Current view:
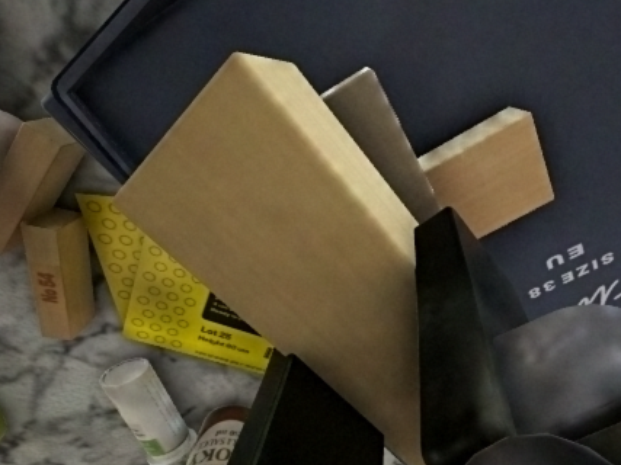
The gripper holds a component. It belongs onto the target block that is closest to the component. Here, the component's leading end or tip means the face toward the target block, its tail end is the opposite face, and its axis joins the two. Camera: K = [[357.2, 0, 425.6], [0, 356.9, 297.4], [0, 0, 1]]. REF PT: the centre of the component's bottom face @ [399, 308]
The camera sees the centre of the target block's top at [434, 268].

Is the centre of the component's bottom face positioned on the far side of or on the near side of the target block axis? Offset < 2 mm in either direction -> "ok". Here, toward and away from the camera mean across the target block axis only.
near side
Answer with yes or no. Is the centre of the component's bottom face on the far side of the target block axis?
no
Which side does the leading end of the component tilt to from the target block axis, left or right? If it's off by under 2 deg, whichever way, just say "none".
right
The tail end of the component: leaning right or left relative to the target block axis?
left
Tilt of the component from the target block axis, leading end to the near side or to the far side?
far side
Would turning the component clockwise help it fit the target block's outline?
Yes.
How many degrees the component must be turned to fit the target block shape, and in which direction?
10° clockwise
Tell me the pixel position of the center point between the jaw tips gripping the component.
[395, 304]
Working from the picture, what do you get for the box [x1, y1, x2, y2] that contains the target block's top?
[303, 83, 512, 377]
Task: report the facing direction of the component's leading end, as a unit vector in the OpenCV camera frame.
[0.07, -0.49, 0.87]
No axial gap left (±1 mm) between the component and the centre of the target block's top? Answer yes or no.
no
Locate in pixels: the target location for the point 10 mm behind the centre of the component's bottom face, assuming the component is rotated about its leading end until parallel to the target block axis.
[406, 343]
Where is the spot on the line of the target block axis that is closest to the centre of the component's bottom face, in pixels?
[448, 305]
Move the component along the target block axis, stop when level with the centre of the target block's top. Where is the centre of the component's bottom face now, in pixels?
[392, 270]
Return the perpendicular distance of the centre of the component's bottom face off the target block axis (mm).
9.1
